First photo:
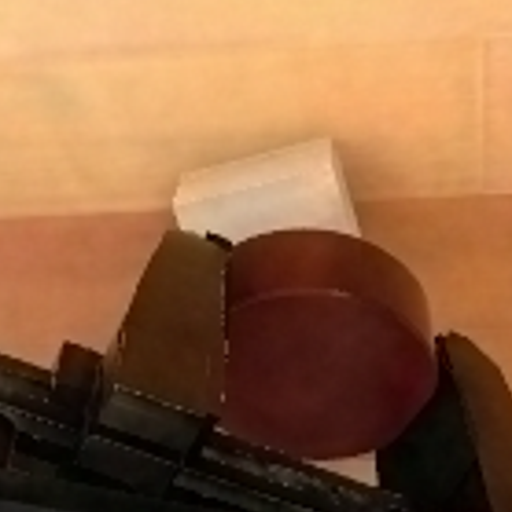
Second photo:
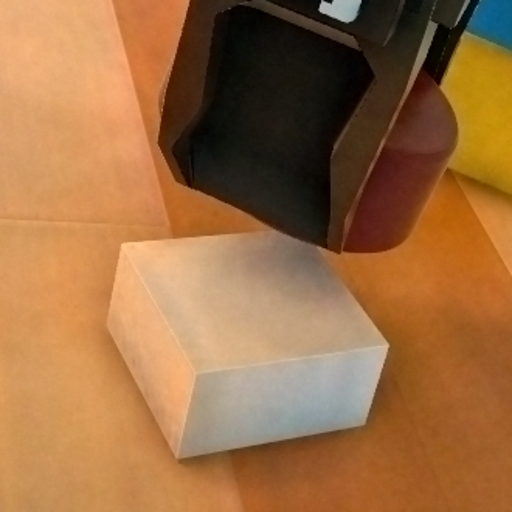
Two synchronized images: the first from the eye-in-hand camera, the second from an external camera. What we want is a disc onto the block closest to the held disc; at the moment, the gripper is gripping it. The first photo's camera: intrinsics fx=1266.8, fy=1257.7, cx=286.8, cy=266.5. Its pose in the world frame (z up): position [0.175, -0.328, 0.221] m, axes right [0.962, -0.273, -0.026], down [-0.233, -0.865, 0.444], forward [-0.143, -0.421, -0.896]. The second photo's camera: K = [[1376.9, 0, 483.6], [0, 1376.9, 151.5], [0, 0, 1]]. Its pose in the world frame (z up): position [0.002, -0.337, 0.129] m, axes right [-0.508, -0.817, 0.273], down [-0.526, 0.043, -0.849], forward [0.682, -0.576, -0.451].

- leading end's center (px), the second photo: (287, 160)
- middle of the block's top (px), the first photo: (274, 257)

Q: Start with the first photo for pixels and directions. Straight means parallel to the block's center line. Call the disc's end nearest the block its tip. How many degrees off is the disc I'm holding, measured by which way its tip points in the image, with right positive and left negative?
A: 1.9°
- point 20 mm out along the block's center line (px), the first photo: (270, 309)
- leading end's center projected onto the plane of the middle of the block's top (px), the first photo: (311, 267)
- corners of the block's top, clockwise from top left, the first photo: (170, 205), (333, 164), (375, 308), (220, 344)
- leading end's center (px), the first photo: (310, 315)
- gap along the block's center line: 18.4 mm
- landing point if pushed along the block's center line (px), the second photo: (261, 266)
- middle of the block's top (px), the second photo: (254, 293)
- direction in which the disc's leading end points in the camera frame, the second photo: [-0.52, 0.77, 0.37]

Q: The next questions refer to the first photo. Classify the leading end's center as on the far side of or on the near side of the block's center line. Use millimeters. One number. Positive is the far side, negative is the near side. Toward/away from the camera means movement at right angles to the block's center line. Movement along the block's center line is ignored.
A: 1.6

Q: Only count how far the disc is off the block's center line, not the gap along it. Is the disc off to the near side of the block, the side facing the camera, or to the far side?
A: far
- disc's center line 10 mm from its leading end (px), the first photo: (307, 358)

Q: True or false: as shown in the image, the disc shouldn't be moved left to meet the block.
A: False

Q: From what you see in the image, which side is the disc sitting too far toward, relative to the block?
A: The right
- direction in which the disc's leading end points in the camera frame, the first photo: [0.07, -0.67, 0.74]
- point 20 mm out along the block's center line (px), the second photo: (284, 174)

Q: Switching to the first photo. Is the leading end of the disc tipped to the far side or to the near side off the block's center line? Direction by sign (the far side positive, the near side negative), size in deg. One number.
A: -15.8

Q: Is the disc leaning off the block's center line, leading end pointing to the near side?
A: yes
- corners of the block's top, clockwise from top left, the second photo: (119, 241), (303, 226), (392, 345), (195, 374)

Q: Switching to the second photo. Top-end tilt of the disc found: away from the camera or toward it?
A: The top end is tilted 1.8° away from the camera.

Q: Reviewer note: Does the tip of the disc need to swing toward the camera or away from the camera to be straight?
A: The tip needs to swing 1.8° away from the camera.
